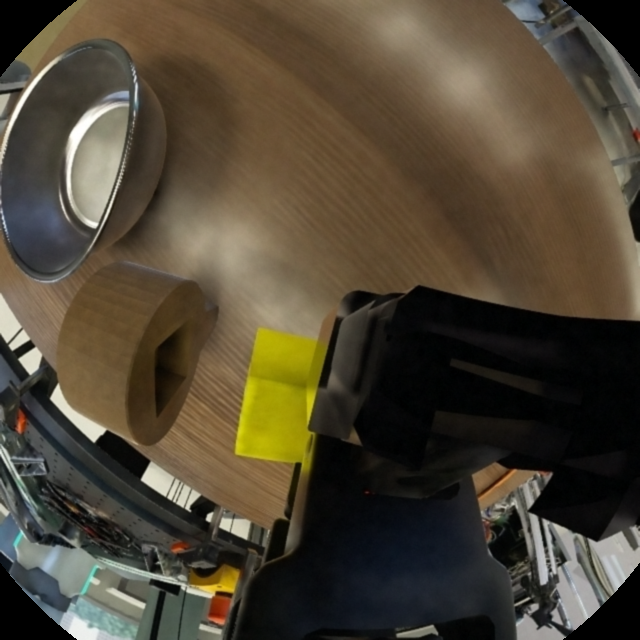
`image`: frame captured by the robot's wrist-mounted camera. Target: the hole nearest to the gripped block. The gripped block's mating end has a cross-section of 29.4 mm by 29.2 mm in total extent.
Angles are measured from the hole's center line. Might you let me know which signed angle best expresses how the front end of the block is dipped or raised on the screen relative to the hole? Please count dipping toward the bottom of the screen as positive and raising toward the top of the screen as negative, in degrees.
+5°

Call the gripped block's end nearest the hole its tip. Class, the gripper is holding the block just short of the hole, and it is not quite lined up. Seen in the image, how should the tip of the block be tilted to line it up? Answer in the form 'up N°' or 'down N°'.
up 5°

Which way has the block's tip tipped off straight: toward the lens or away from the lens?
Toward the lens, by 5°.

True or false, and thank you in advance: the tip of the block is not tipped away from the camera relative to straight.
True

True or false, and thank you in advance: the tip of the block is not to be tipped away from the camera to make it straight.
False

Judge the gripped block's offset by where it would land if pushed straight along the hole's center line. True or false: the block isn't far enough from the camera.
True

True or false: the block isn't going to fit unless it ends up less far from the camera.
False
